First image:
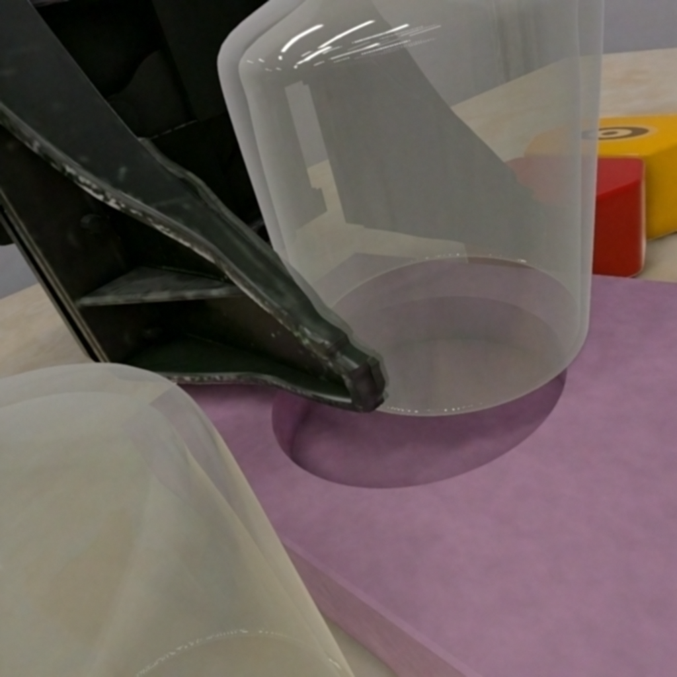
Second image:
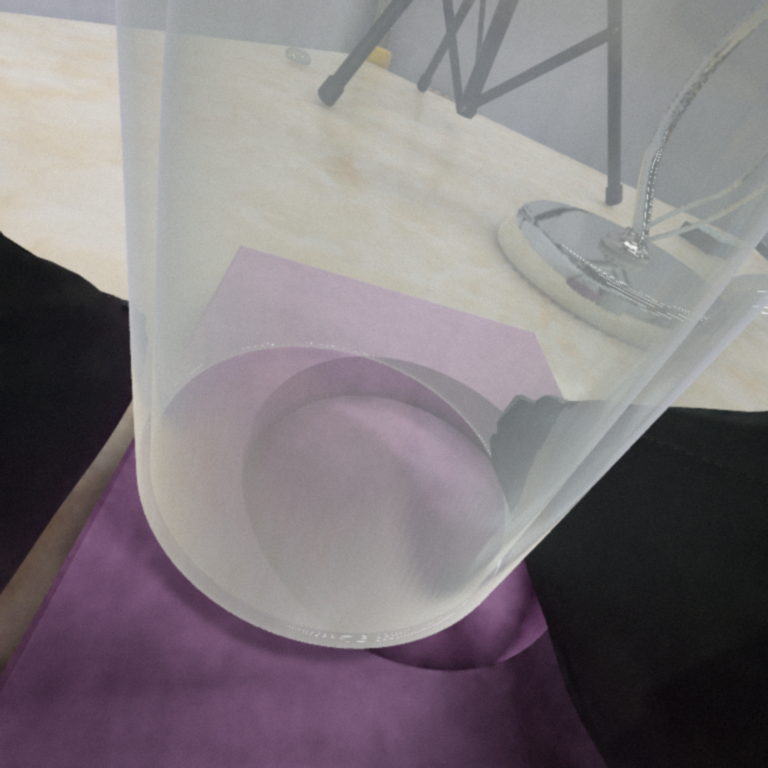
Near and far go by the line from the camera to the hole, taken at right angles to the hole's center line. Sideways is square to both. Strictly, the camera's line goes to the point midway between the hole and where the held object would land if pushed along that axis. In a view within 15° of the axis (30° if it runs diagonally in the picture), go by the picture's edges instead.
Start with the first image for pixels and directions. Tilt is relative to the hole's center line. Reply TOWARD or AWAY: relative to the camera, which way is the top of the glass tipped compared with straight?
TOWARD
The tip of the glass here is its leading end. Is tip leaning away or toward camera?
away
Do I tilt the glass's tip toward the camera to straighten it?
Yes.
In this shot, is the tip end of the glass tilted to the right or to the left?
It's tilted to the left.
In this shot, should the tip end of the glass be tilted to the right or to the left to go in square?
It should be tilted to the right.
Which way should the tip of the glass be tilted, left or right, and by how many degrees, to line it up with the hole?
Right, 4 degrees
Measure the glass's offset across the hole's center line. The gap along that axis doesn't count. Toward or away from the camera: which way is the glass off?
Away from the camera
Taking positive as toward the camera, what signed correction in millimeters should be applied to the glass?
+12.9 mm
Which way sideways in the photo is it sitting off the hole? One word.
right
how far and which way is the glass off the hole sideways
10.5 mm right
